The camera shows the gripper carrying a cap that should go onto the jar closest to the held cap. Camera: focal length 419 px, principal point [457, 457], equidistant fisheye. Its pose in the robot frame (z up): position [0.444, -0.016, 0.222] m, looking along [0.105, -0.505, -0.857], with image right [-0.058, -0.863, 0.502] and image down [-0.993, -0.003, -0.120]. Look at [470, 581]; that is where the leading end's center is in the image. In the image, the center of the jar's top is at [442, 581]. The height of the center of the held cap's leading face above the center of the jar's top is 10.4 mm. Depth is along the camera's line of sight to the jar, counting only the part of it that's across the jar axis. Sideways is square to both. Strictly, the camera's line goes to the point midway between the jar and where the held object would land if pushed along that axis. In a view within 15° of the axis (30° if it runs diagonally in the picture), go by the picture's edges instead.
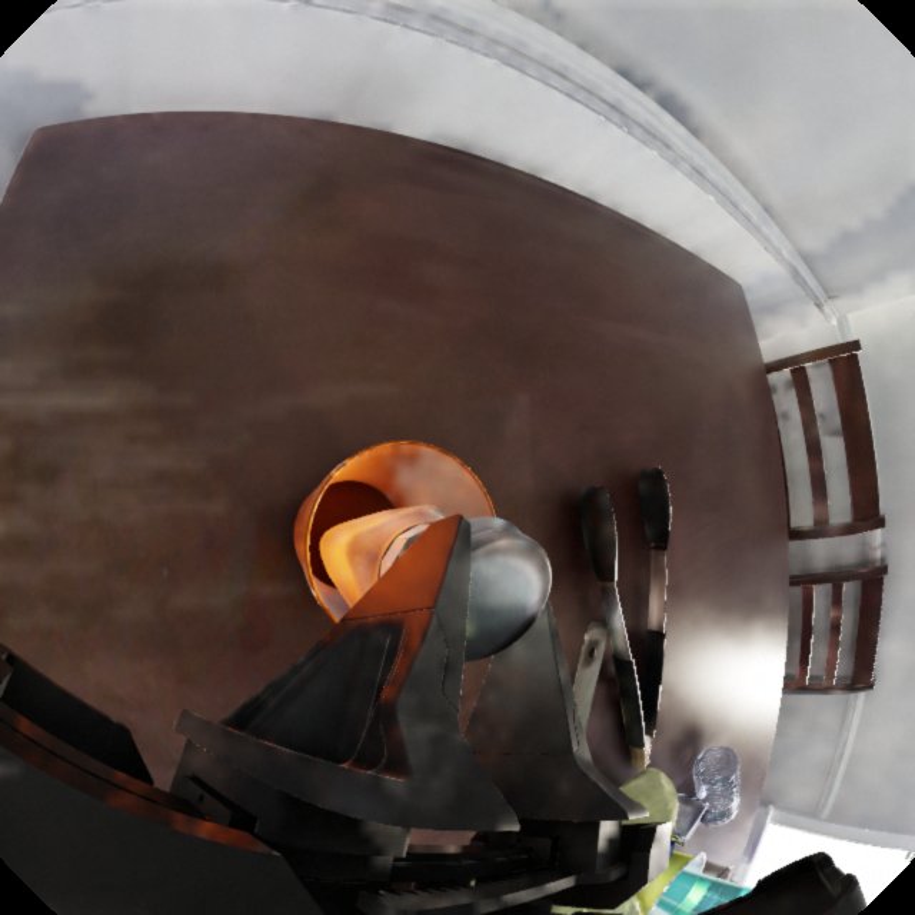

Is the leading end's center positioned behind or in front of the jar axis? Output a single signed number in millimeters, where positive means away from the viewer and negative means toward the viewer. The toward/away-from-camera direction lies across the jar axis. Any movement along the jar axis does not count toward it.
3.1
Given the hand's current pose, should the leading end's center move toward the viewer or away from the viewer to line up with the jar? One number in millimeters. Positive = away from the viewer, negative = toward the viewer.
-3.1
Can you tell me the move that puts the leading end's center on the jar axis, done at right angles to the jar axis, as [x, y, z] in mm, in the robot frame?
[-0.7, 3.6, 0.0]
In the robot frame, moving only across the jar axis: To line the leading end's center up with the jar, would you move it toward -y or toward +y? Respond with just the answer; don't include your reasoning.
+y
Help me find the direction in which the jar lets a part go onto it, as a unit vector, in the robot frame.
[0.00, 0.00, -1.00]
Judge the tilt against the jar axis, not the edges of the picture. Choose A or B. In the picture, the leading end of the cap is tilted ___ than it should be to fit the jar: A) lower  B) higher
B
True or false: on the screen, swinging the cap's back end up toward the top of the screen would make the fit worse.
False
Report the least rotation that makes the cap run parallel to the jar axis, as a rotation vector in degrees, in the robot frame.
[3, 22, 0]
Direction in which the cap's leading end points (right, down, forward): [-0.45, -0.26, 0.85]
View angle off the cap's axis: 43°
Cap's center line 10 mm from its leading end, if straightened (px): [489, 586]
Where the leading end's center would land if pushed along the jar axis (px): [452, 577]
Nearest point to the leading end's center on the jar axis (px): [459, 585]
